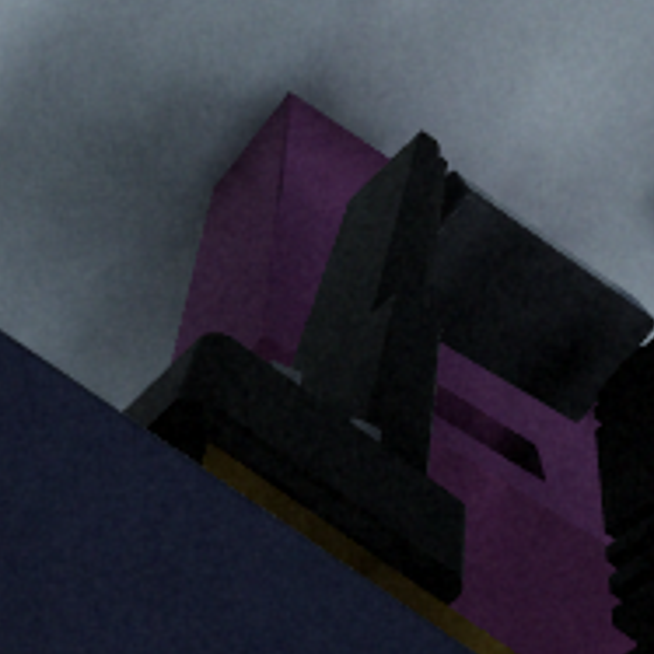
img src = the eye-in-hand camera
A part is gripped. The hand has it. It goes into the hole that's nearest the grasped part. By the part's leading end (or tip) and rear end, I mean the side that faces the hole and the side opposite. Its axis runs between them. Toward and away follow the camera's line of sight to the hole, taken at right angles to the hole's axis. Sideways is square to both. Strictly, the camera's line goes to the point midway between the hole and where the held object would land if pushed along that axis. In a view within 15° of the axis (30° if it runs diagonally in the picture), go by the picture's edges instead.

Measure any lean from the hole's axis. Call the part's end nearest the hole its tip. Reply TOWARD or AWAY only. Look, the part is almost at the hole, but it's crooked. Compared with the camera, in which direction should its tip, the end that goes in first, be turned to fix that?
AWAY
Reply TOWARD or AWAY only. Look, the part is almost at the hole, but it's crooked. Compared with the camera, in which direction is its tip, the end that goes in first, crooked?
TOWARD
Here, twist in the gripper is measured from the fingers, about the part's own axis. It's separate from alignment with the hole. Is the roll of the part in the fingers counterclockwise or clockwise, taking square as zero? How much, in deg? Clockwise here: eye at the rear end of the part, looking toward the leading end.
counterclockwise, 15°
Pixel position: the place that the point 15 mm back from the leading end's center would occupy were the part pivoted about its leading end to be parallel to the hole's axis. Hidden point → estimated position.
(539, 277)
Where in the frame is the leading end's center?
(474, 355)
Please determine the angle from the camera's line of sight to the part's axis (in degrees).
76°
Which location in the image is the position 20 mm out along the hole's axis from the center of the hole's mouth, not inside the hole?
(513, 305)
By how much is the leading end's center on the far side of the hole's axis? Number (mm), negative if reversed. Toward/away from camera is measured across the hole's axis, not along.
-15
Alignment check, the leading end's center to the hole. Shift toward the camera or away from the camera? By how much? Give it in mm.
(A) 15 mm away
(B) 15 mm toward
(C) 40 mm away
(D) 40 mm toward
A
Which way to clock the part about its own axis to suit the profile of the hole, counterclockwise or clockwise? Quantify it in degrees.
clockwise, 13°
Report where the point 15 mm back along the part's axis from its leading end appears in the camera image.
(540, 273)
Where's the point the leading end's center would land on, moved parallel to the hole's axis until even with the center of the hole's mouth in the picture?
(405, 436)
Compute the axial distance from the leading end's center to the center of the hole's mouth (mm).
16 mm
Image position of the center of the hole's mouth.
(435, 397)
